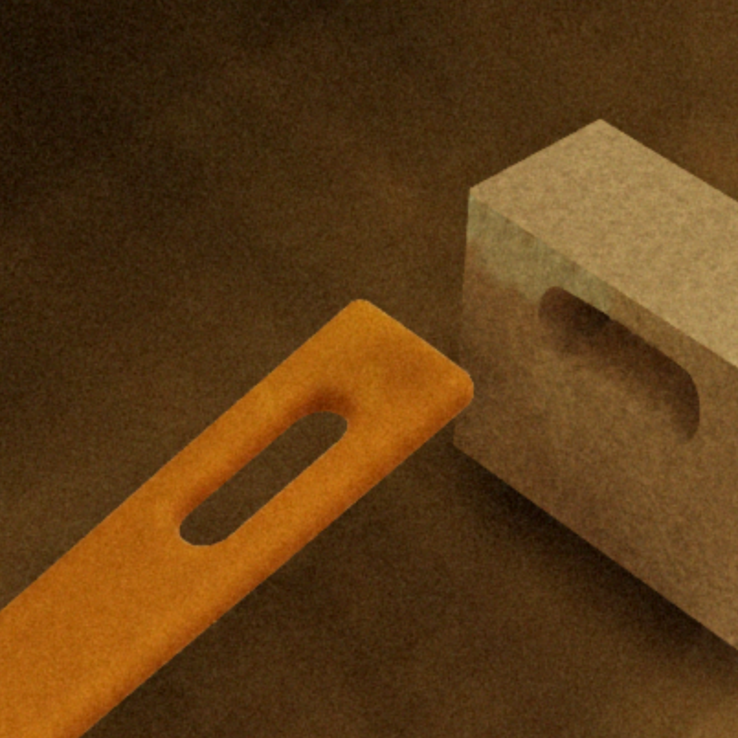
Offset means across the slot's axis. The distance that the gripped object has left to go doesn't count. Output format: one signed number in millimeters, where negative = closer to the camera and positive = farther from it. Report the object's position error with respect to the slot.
11.6
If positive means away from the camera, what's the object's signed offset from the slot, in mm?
+11.6 mm
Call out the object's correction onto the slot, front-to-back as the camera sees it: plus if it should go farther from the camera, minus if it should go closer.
-11.6 mm
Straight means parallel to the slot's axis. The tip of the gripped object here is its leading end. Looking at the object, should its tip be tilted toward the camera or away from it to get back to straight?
away
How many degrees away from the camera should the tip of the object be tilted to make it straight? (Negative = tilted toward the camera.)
13.5°
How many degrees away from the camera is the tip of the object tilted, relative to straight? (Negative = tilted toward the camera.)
-13.5°
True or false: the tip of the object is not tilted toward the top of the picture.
False
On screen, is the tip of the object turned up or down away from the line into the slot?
up
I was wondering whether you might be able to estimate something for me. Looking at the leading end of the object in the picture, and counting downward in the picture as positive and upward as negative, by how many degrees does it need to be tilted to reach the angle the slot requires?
+9.7°
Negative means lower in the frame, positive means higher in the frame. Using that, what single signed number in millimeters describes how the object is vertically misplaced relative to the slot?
+15.2 mm
